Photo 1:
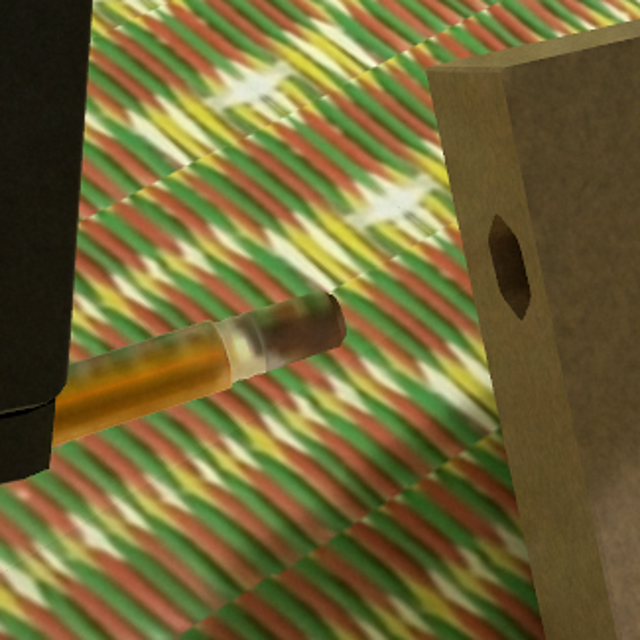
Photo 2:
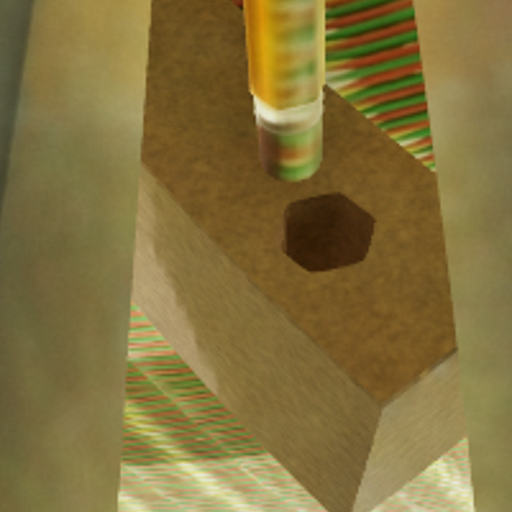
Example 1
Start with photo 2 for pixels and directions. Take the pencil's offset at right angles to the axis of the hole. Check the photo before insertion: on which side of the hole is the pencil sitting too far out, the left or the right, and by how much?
The left, 4.8 mm

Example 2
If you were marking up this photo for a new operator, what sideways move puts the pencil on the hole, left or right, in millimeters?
Right, 4.8 mm

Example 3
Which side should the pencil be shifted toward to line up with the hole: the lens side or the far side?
the far side

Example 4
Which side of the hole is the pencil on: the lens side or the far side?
the lens side

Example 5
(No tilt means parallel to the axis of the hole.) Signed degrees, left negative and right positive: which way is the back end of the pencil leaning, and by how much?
-3.4°
